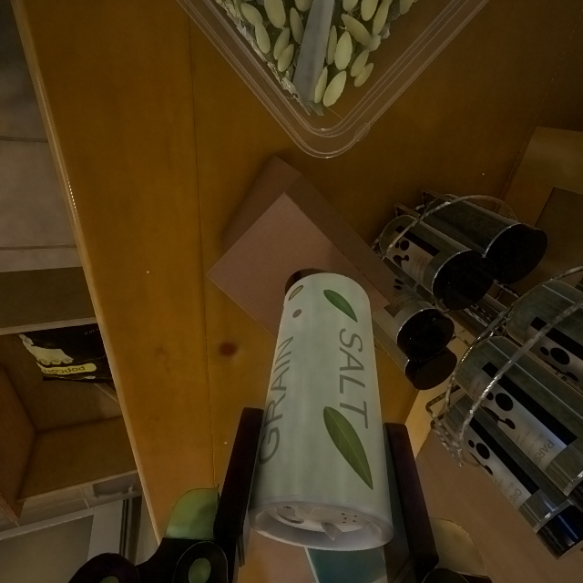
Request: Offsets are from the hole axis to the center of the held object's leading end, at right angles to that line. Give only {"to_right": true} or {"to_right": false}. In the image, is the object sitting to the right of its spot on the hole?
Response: {"to_right": true}
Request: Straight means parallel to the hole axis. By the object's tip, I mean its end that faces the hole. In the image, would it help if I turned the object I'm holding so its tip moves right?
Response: Yes
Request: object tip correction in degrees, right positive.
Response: 12
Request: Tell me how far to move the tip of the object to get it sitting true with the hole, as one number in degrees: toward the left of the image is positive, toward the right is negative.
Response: -12°
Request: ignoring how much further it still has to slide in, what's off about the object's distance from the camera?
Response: it's too close
